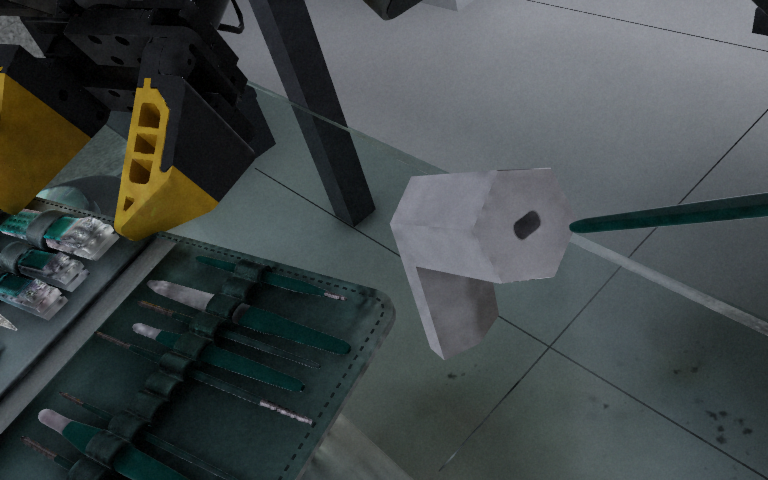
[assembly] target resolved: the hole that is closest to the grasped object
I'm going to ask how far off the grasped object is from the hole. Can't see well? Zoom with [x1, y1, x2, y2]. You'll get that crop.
[460, 90, 690, 320]
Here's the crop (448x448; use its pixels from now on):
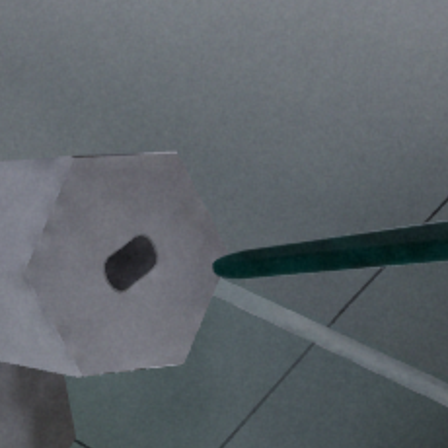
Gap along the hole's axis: 15 mm
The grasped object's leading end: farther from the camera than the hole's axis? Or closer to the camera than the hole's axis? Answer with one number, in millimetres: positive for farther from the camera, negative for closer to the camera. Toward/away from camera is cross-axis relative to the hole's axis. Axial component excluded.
0
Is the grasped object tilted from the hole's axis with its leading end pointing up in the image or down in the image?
Down
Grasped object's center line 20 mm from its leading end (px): x=403, y=245
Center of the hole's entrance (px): x=130, y=263
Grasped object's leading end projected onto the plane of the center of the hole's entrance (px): x=132, y=262
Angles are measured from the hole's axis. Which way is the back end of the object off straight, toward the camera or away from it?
Away from the camera, by 13°.
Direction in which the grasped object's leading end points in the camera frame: [-0.60, 0.08, 0.80]
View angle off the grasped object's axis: 53°
